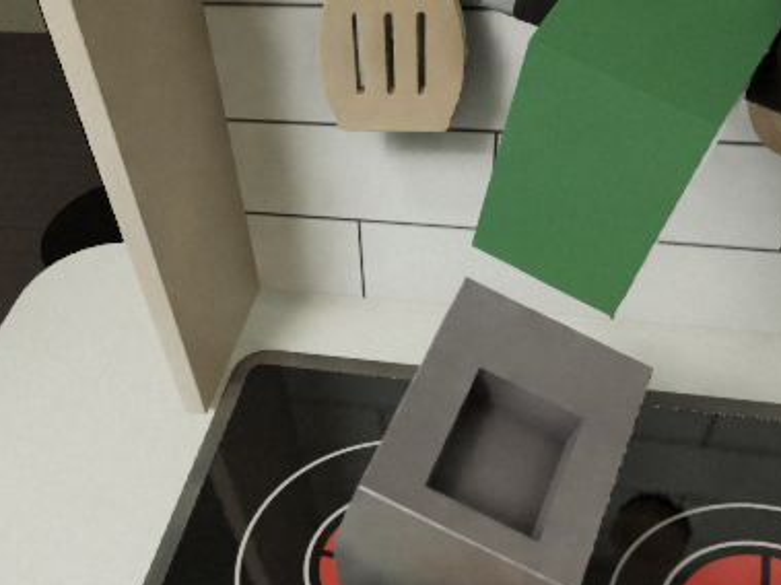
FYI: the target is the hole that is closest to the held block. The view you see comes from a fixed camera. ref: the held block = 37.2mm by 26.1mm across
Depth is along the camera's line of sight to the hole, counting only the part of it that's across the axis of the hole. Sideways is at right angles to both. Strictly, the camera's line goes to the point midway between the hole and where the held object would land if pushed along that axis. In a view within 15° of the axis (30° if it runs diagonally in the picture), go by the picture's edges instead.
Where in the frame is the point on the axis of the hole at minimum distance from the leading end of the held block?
(662, 228)
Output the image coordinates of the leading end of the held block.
(590, 204)
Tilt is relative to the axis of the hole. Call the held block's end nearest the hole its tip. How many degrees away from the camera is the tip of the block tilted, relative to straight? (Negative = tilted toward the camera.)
11°
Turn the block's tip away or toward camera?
toward
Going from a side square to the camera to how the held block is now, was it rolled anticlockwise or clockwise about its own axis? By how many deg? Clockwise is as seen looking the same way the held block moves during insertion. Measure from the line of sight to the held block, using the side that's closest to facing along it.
clockwise, 7°
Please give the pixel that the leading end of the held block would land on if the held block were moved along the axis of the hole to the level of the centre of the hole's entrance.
(455, 435)
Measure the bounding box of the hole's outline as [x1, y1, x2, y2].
[424, 367, 584, 542]
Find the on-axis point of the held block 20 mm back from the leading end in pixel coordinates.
(633, 105)
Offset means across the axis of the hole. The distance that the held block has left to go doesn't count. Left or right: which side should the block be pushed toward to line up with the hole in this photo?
right
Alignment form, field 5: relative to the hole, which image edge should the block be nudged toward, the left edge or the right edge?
Right edge
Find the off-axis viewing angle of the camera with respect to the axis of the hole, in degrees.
41°
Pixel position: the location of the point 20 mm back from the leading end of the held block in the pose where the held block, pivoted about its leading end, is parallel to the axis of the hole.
(653, 96)
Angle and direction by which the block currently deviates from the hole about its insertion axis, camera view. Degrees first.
7° clockwise
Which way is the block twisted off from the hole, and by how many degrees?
Clockwise, 7°
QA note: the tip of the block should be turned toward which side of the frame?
Left
